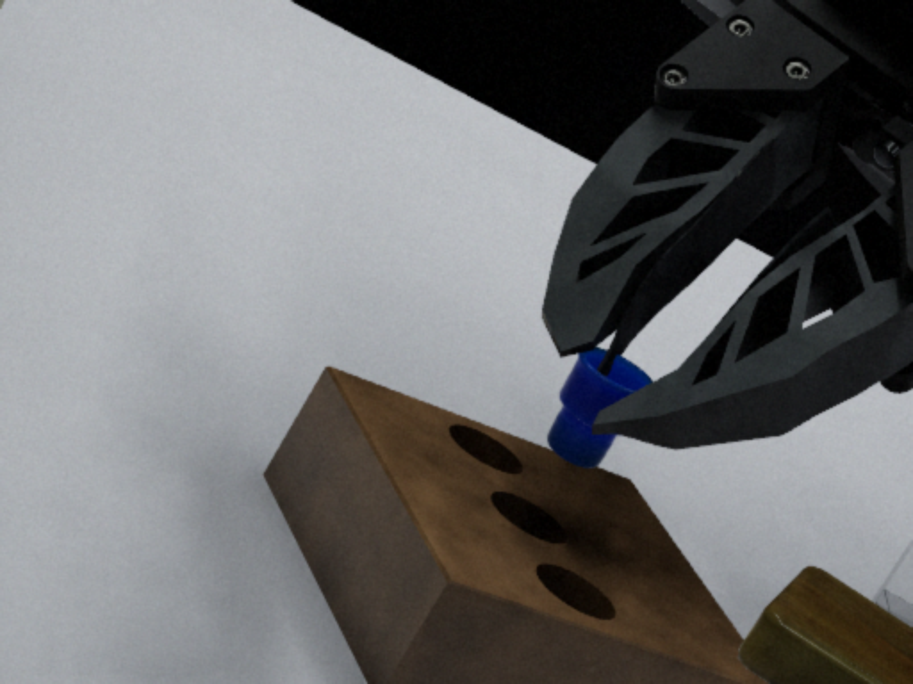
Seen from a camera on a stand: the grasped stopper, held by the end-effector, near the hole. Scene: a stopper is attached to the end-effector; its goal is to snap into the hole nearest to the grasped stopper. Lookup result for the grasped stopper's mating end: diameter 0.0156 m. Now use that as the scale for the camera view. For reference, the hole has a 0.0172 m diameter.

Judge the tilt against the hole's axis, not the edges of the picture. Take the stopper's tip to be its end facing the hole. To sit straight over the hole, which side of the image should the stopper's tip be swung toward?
Left
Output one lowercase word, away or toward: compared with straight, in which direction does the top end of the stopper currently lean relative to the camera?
toward
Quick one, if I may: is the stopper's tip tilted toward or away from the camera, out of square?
Away
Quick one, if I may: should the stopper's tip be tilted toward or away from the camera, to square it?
Toward
